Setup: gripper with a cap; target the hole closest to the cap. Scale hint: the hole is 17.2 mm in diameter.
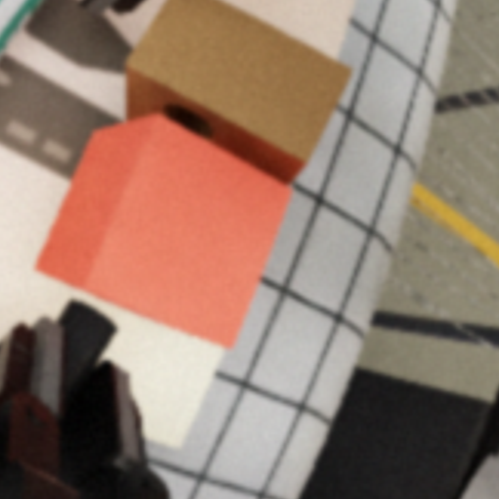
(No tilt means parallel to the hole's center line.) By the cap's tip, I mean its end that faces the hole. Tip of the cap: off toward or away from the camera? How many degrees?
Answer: Away, 9°

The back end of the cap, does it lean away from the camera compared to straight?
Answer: No

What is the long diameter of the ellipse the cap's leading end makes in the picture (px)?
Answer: 57

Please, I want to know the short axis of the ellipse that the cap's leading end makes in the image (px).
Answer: 12

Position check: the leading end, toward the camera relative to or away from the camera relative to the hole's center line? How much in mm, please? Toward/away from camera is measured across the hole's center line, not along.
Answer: Hard to tell from this view: probably between 9.0 mm toward and 2.0 mm away. A closer look or another angle would help.

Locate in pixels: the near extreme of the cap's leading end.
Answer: (97,309)

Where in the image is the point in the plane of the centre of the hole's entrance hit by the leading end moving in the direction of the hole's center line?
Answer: (204,129)

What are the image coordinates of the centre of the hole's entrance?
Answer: (188,121)

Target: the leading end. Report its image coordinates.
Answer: (93,314)

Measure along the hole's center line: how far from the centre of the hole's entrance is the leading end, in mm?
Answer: 62.2 mm

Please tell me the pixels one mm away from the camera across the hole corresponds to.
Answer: 1.2

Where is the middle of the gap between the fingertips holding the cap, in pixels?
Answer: (61,381)

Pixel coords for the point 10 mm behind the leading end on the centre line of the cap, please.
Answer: (74,345)
